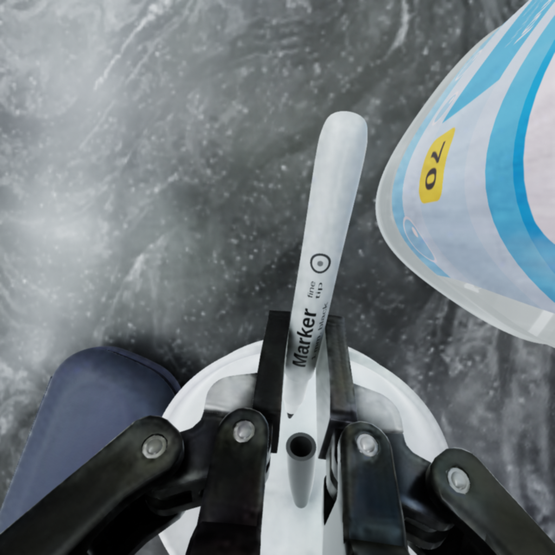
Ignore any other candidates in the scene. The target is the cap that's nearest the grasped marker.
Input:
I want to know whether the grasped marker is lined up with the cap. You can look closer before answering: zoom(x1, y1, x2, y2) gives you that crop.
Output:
zoom(220, 360, 350, 490)
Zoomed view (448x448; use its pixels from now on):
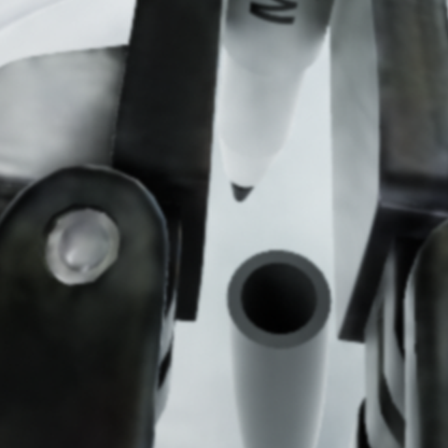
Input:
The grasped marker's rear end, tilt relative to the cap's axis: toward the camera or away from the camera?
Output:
Toward
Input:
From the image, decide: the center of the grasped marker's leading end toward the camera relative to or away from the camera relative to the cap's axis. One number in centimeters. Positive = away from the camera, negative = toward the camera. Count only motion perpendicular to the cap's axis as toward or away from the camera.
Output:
0.5
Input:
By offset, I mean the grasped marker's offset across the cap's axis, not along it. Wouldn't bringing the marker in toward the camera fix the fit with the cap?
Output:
Yes
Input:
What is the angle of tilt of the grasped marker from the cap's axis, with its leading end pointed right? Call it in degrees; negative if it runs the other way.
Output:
-6.4
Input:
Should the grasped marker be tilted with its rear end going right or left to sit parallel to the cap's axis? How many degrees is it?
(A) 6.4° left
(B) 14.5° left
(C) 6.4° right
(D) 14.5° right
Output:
A
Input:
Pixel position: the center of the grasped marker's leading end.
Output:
[239, 197]
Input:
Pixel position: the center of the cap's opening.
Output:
[278, 297]
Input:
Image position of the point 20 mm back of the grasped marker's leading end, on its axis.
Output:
[256, 109]
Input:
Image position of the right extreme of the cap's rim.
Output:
[317, 297]
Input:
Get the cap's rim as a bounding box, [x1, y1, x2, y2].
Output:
[241, 262, 316, 334]
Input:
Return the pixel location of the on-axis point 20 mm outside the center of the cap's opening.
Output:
[278, 198]
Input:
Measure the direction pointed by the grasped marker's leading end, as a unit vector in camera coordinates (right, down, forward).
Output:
[-0.07, 0.74, 0.67]
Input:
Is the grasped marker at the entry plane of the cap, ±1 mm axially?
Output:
No
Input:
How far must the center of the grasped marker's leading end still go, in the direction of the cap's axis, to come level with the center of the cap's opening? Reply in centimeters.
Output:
1.3 cm
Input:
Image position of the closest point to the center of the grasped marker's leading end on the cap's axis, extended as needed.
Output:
[278, 233]
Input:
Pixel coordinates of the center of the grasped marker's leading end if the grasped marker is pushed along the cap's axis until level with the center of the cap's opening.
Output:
[241, 261]
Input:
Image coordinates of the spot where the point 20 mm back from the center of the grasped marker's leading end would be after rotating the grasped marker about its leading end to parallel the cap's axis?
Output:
[236, 88]
